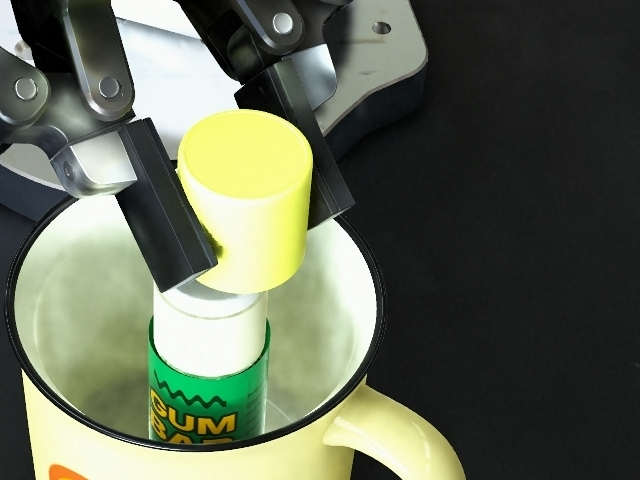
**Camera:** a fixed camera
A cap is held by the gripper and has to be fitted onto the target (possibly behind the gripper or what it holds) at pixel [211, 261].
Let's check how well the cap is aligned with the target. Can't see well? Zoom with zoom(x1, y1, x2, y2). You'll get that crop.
zoom(110, 80, 420, 390)
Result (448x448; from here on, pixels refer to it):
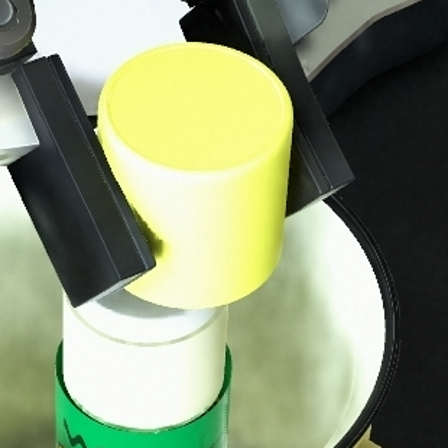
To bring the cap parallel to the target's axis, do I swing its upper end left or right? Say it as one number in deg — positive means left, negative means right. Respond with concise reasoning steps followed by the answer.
Leading end at (188, 238)
20 mm back along its center line: (193, 151)
If it were straight, that would be at (191, 151)
The difference has a component of 1.9 px right
At about 6.46 px/mm, that's 1.9 / 6.46 = 0.3 mm
Its upper end leans asin(0.3 / 20) = 1° that way, so its leading end points left
=> 1
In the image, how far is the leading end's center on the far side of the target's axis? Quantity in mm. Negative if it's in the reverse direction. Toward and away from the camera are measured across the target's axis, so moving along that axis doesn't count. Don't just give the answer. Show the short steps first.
Leading end at (188, 238), target at (146, 262)
Gap along the axis ≈ 5.2 mm
Pushed straight on, it lands at (187, 260)
Its miss has a component of 3.6 px farther from the camera
Scale that way ≈ 4.61 px/mm
Offset = 3.6 / 4.61 = 0.8 mm
=> 0.8
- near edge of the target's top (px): (144, 321)
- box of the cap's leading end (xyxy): [94, 171, 282, 309]
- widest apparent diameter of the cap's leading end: 189 px
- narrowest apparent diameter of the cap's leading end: 138 px
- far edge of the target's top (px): (149, 206)
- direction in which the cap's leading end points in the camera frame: [-0.07, 0.68, 0.73]
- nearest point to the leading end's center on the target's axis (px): (147, 241)
